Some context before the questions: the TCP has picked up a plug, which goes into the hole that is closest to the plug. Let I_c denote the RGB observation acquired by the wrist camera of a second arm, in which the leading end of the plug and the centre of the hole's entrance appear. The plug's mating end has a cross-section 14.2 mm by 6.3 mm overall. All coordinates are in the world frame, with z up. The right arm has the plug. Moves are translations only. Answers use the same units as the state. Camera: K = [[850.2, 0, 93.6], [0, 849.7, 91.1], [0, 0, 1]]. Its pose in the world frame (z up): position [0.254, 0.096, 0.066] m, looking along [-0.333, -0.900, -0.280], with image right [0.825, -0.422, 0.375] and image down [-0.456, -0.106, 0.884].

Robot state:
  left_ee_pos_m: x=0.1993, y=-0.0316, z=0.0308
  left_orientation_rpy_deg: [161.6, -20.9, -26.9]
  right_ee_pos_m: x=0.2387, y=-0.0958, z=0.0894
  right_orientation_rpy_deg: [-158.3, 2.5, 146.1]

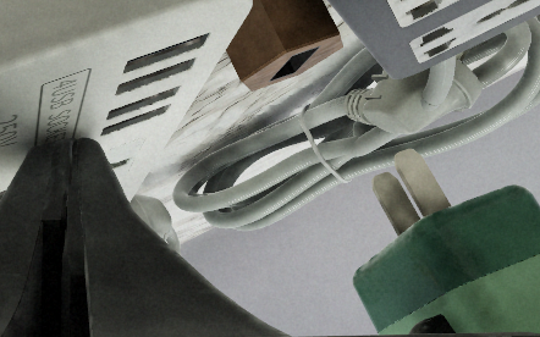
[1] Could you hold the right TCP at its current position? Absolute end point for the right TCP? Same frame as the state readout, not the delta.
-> x=0.2387, y=-0.0958, z=0.0894
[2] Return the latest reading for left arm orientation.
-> [161.6, -20.9, -26.9]
